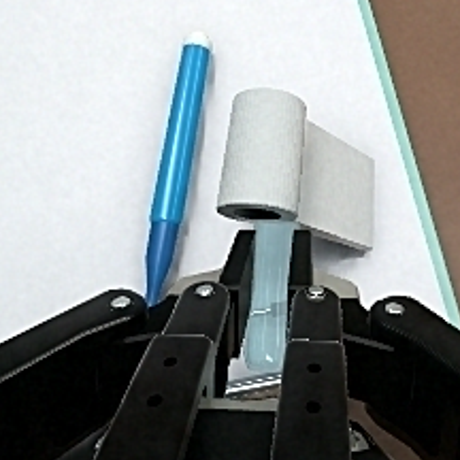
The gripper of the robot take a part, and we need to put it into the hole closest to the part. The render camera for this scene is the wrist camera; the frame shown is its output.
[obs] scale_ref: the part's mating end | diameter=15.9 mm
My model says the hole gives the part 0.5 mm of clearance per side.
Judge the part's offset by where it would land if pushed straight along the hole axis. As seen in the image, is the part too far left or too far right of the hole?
Too far right
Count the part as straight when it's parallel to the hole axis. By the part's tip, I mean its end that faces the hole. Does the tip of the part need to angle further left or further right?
Further right
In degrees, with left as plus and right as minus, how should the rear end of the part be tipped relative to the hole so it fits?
+2°
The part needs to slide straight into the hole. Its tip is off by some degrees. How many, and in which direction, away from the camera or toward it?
8 degrees, toward the camera.
